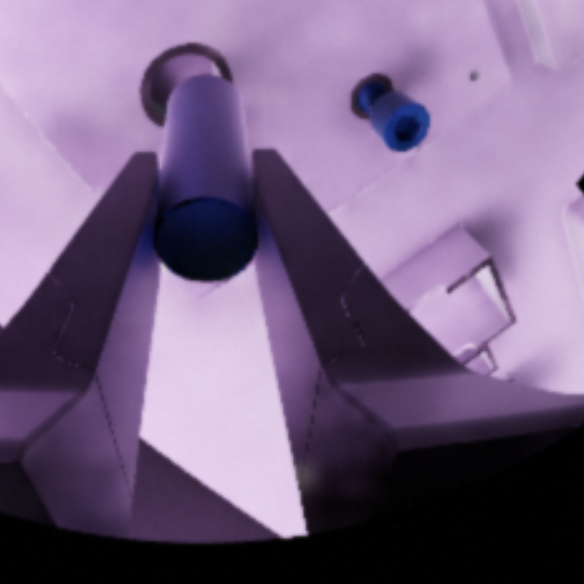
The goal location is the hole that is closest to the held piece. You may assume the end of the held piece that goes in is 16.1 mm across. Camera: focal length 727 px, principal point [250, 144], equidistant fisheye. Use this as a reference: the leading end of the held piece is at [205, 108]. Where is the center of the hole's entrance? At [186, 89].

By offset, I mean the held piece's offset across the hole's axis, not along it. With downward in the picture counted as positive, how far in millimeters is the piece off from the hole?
-1.5 mm
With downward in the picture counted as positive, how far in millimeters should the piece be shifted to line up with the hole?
+1.5 mm
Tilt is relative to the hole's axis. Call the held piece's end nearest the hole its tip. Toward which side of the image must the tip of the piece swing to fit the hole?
Left
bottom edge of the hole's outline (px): [188, 122]
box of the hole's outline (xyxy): [150, 54, 222, 122]
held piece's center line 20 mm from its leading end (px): [205, 152]
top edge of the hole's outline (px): [185, 54]
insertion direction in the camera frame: [-0.32, -0.46, 0.83]
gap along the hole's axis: 14.1 mm
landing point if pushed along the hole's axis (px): [189, 82]
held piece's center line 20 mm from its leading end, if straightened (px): [233, 152]
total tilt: 15°
